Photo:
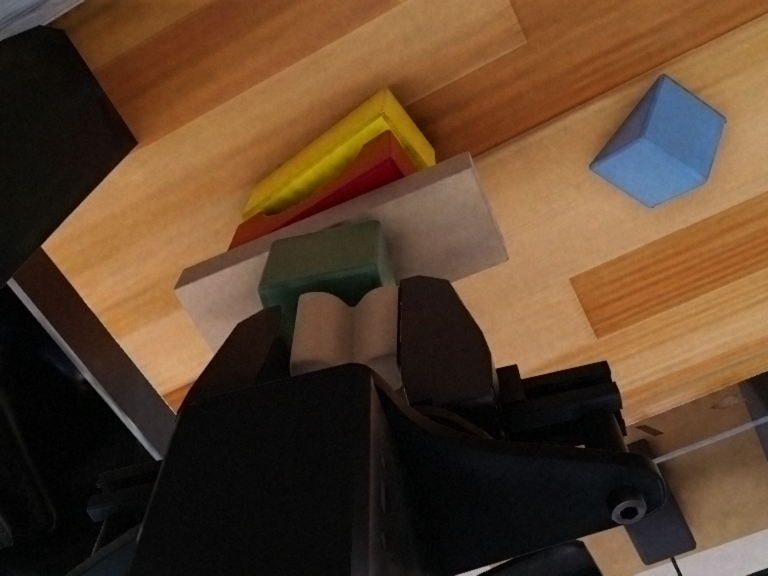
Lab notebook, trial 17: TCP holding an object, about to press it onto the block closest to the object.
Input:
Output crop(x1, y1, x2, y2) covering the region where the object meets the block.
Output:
crop(170, 110, 480, 420)
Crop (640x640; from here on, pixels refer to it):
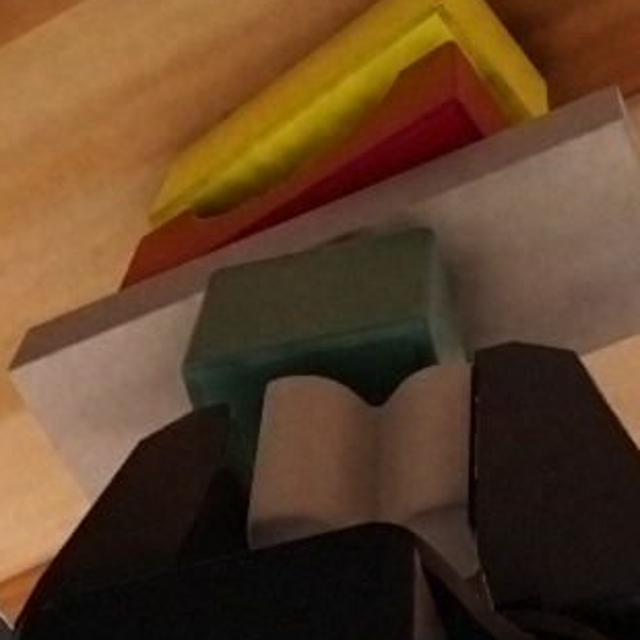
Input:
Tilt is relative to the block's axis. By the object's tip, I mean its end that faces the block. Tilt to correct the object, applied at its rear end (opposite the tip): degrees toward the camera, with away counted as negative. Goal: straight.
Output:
5.3°
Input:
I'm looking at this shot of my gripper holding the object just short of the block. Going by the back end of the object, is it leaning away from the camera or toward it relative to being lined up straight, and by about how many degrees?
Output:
Away from the camera, 5.3°
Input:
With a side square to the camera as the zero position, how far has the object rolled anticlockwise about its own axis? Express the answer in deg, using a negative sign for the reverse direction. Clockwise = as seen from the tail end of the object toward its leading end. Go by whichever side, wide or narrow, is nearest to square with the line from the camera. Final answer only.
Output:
+6.3
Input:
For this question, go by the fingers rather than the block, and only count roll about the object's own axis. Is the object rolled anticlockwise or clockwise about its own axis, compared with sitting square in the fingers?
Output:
clockwise
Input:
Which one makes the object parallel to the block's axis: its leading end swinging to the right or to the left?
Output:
right
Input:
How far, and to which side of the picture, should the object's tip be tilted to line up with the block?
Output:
1.9° to the right
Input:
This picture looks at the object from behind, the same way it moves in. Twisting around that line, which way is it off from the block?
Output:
Clockwise.
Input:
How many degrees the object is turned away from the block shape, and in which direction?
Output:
8.3° clockwise
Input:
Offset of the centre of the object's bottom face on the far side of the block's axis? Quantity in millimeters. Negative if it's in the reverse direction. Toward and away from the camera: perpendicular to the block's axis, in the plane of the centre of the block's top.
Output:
-3.3
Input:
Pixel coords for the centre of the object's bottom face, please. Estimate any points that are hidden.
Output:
[383, 455]
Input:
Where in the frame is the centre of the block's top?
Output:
[329, 452]
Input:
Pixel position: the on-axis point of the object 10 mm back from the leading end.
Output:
[382, 510]
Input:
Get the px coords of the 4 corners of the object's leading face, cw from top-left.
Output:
[262, 371], [485, 357], [496, 533], [289, 546]
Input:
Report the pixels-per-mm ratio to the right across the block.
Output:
8.6
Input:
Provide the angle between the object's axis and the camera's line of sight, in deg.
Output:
36.3 degrees
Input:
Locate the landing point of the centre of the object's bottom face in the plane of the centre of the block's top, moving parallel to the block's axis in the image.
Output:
[385, 433]
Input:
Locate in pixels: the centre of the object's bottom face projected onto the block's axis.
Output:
[326, 474]
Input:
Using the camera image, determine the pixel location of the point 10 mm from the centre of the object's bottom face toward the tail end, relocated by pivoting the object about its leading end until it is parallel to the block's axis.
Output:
[380, 503]
